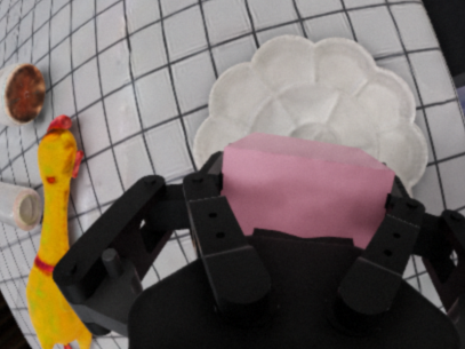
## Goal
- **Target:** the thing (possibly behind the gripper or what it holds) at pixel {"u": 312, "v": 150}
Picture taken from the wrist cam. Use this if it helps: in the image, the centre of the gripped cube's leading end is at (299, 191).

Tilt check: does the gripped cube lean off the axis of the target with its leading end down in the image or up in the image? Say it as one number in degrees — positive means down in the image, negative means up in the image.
-7
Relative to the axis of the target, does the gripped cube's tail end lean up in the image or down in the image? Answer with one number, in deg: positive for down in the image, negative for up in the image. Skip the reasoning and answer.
+7
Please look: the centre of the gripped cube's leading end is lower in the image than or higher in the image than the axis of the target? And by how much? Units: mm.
26.2 mm lower
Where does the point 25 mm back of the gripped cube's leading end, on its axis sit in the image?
(299, 203)
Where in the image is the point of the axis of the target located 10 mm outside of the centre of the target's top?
(313, 151)
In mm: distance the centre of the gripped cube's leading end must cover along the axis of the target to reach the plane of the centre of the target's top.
Unclear from nearly end-on: probably 11 to 32 mm. A side view would settle it.
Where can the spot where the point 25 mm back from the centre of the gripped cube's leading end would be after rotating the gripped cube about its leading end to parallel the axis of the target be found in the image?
(299, 198)
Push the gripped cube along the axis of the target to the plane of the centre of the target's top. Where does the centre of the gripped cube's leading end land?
(300, 187)
